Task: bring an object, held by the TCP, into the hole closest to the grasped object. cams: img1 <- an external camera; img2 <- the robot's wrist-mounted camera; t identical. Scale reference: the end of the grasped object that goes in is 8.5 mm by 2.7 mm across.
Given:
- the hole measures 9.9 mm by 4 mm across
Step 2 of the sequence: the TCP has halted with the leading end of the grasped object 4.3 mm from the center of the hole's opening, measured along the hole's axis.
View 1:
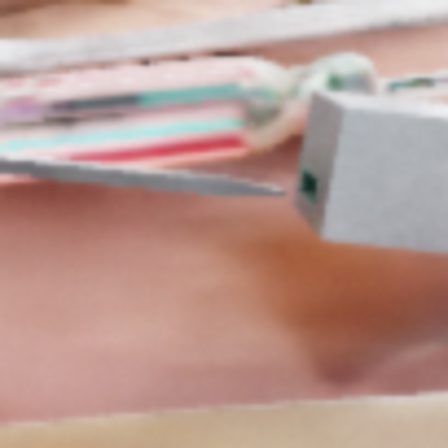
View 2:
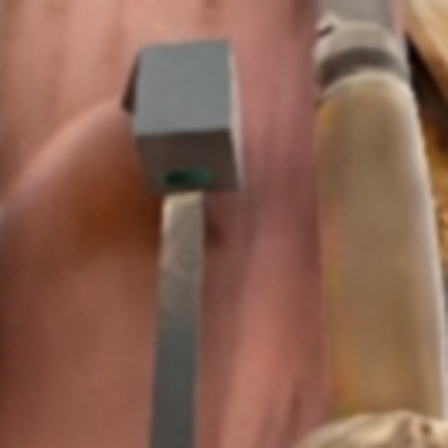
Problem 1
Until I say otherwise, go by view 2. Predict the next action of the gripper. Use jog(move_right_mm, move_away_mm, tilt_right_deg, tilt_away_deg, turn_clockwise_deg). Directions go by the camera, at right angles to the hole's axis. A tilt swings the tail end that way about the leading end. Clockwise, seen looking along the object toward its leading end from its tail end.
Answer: jog(0.2, -1.5, 0, -1, 7)
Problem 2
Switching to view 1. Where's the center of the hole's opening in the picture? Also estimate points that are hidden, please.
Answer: [309, 185]
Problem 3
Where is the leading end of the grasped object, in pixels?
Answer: [280, 190]
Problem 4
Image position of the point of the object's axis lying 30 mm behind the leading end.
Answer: [98, 173]
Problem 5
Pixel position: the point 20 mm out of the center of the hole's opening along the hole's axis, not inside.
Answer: [187, 172]
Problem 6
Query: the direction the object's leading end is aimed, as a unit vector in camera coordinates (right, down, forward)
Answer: [1.00, 0.10, 0.00]
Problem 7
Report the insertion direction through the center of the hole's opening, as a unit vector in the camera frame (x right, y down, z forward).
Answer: [0.99, 0.11, 0.00]
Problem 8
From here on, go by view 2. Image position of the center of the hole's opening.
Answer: [185, 177]
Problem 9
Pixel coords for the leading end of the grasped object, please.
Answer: [184, 194]
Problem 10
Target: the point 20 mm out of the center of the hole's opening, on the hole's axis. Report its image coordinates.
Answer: [183, 236]
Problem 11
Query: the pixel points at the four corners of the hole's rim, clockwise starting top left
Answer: [162, 173], [206, 170], [208, 182], [165, 185]
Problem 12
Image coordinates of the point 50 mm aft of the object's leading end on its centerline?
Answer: [177, 362]
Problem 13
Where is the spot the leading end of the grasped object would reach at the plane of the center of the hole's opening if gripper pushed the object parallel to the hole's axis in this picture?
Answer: [184, 182]
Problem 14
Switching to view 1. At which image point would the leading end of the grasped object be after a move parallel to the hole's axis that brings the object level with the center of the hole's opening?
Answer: [306, 193]
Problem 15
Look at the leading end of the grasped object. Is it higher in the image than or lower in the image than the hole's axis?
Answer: Lower
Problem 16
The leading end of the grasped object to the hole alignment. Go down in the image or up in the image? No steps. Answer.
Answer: Up
